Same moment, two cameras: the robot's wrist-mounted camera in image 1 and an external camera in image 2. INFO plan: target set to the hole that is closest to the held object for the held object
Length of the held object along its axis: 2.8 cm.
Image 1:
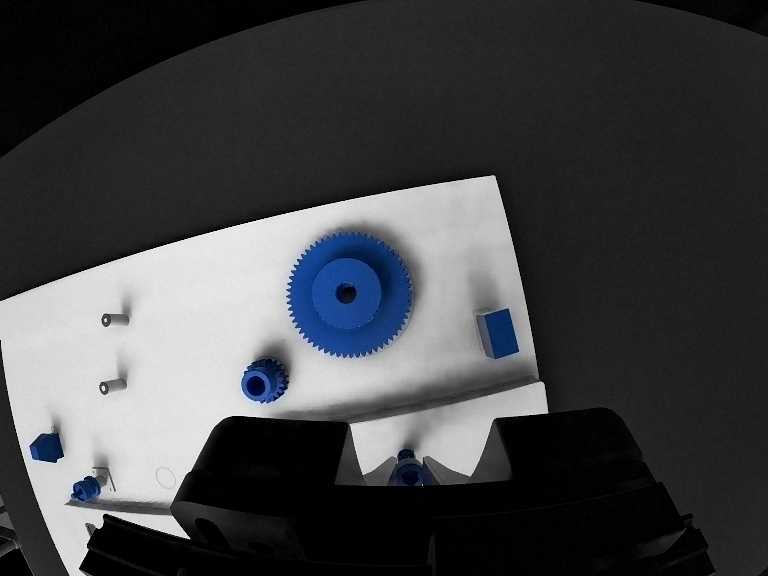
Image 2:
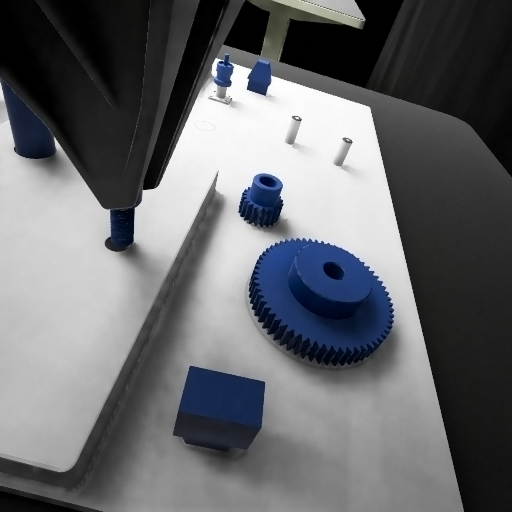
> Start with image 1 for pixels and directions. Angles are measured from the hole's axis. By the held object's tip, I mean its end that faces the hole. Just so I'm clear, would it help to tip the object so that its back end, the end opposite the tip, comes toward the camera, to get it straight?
No
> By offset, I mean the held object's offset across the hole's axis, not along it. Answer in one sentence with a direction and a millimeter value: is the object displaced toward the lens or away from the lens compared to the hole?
It is displaced 1.6 mm toward the lens.
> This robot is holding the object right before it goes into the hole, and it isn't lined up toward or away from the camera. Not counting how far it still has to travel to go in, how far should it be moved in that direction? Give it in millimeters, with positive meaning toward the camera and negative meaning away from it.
-1.6 mm
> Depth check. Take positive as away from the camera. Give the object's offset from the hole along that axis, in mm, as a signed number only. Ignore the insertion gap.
-1.6
